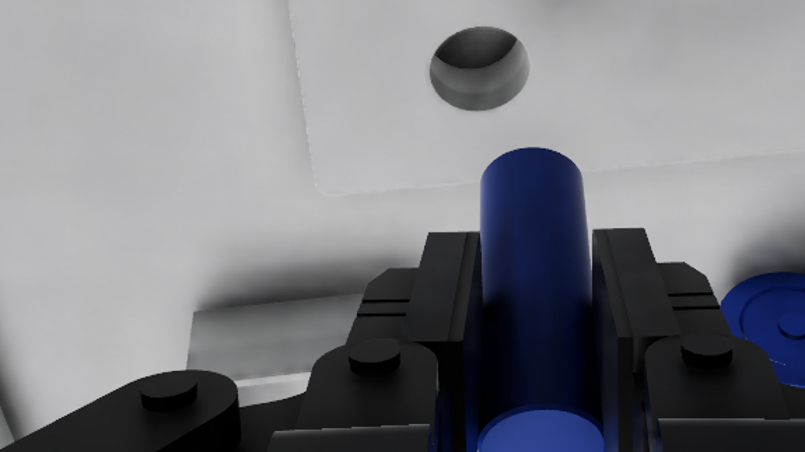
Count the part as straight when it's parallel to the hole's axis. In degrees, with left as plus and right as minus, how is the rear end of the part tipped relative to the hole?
+6.8°

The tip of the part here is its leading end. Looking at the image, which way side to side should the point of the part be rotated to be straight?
Left

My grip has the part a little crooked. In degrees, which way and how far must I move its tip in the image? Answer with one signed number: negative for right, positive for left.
6.8°

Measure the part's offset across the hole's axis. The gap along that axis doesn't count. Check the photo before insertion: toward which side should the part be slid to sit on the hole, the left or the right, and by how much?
The left, 4 mm

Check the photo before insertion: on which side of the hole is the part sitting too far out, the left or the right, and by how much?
The right, 4 mm

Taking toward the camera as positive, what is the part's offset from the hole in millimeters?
-6 mm

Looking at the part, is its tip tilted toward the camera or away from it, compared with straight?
toward

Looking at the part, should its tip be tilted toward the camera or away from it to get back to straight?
away
